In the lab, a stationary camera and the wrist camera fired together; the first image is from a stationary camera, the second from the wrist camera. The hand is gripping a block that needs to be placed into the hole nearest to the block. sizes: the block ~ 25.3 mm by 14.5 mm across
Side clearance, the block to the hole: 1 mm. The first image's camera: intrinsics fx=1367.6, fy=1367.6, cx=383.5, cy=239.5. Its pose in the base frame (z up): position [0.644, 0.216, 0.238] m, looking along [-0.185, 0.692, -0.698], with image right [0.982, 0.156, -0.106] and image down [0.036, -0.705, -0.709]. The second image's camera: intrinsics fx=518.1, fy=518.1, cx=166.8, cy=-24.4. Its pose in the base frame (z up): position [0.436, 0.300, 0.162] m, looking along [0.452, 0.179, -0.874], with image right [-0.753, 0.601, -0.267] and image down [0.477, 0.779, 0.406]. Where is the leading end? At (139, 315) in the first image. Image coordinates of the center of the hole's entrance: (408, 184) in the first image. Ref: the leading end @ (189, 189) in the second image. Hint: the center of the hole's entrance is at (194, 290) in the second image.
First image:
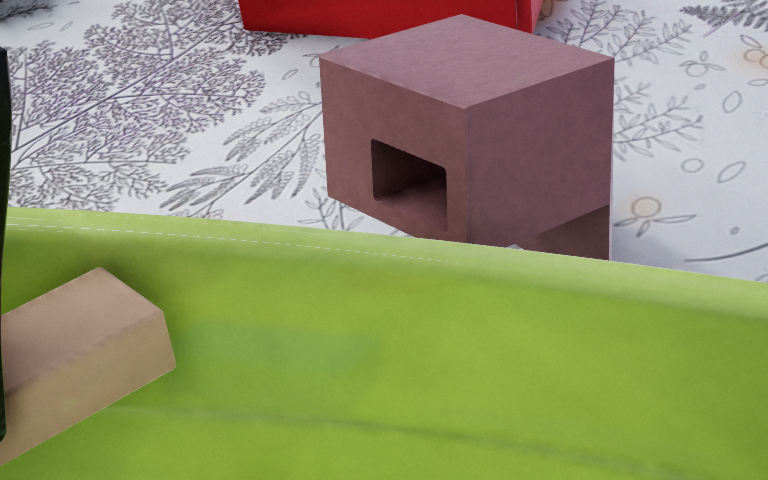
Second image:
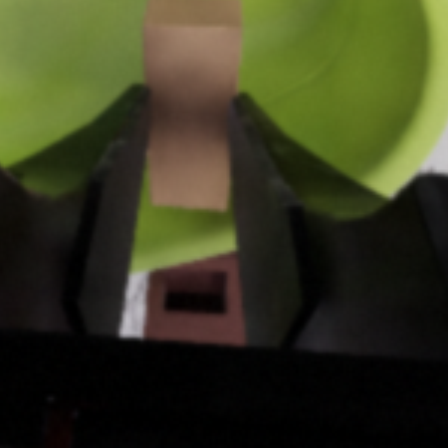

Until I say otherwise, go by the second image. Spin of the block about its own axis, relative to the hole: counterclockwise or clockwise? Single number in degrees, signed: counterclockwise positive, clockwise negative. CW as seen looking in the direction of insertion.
-2
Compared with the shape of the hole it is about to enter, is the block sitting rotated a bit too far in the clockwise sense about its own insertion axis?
Yes
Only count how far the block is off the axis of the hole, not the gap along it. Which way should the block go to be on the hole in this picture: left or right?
right
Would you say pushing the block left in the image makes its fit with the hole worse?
Yes
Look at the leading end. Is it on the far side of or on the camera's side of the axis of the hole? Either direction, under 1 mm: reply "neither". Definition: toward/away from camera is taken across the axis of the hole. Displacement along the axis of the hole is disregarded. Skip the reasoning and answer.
far side
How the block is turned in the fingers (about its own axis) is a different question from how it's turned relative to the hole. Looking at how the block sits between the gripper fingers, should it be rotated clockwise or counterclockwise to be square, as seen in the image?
Counterclockwise
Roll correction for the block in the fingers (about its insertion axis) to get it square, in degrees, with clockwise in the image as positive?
-2°
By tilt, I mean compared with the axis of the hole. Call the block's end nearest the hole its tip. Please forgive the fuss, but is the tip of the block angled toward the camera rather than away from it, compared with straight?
Yes
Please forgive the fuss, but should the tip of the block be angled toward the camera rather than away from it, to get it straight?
No
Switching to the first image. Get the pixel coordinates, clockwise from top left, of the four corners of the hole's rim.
(370, 137), (446, 168), (447, 234), (373, 200)
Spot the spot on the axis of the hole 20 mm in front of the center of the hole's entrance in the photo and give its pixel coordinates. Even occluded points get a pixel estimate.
(341, 209)
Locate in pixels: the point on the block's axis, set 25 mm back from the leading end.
(31, 372)
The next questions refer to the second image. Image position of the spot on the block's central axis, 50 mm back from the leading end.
(192, 80)
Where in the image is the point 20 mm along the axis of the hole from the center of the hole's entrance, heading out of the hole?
(195, 271)
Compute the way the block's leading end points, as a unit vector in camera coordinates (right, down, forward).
[0.01, 0.84, 0.54]
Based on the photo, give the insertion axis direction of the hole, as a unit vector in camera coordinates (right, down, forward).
[0.02, 0.76, 0.65]
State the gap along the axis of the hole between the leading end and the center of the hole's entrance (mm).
75 mm
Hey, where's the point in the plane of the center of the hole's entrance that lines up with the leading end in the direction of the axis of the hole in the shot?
(187, 276)
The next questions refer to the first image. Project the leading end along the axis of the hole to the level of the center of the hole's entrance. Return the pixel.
(417, 209)
